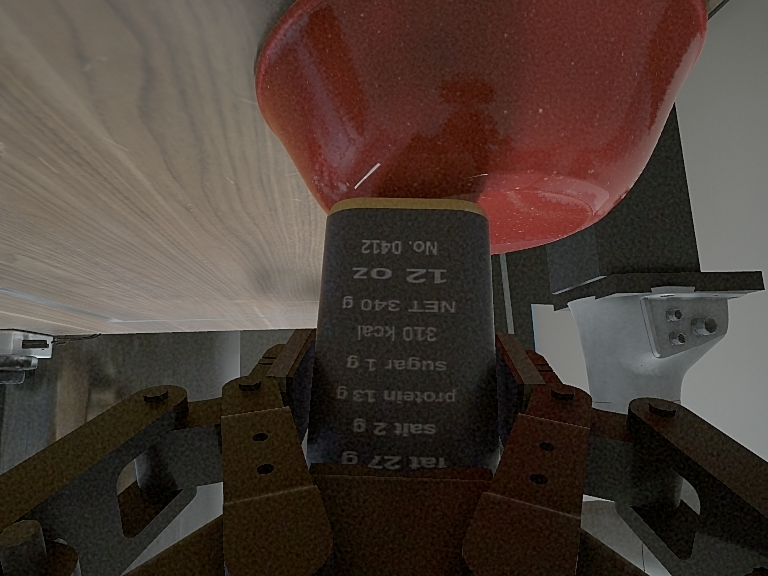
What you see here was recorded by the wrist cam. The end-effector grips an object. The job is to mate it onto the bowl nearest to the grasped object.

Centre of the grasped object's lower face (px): (405, 247)
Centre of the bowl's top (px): (474, 231)
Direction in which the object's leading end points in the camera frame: [0.03, -0.97, 0.22]
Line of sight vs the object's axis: 73°
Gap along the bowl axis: 8 mm
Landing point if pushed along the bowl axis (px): (404, 226)
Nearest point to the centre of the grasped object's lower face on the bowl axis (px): (475, 251)
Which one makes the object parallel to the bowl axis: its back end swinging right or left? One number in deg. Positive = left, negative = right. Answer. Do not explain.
-4
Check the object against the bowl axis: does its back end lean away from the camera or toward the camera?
Toward
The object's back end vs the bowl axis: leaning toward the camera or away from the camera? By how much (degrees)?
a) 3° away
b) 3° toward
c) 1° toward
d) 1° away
b
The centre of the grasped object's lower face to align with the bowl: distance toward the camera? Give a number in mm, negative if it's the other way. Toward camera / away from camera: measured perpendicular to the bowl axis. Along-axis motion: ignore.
-13
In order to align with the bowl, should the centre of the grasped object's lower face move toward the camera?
No
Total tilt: 5°
